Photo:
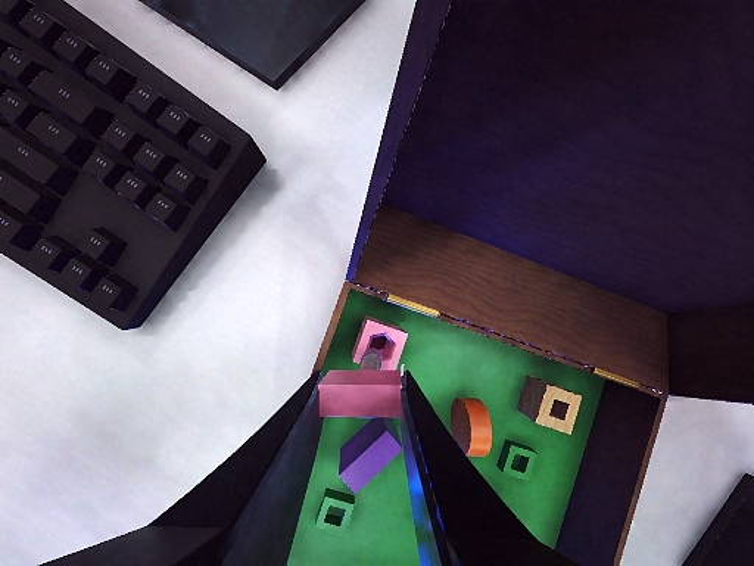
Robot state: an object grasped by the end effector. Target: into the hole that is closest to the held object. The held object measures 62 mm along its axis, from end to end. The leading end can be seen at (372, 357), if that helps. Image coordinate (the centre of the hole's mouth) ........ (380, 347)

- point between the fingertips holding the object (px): (363, 380)
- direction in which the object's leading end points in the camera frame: [0.05, 0.03, 1.00]
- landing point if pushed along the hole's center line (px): (372, 356)

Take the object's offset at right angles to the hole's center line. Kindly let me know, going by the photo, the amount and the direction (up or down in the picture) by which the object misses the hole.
Down, 5 mm

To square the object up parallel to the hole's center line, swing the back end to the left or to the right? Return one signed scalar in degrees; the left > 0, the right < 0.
-9

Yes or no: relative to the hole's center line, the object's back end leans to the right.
no

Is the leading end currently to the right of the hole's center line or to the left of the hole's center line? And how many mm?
left, 5 mm

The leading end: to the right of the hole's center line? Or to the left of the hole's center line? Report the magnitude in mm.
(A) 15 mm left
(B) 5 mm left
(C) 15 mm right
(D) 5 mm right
B
